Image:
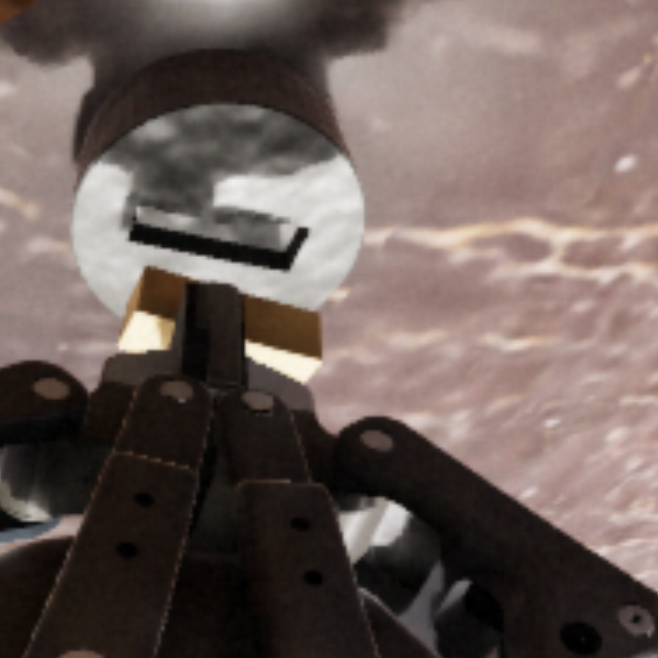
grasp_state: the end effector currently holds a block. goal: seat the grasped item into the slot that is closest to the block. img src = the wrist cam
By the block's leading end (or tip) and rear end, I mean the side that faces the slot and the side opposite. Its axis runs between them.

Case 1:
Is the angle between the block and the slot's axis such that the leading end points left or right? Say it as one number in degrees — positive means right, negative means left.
6.3
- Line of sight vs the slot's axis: 35.4 degrees
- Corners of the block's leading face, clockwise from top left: [144, 262], [320, 312], [297, 348], [127, 300]
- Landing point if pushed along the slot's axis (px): [219, 248]
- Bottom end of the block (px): [224, 308]

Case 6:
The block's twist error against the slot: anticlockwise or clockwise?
The twist error is clockwise.

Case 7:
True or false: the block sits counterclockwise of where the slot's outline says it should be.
False.

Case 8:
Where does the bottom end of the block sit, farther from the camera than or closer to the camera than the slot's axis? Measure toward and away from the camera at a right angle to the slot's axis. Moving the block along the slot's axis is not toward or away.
Farther

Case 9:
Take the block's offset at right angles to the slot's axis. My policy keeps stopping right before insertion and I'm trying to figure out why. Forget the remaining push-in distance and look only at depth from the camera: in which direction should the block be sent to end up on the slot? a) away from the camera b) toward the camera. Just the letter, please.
b
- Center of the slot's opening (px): [219, 235]
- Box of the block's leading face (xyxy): [127, 262, 320, 348]
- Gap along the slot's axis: 23.1 mm
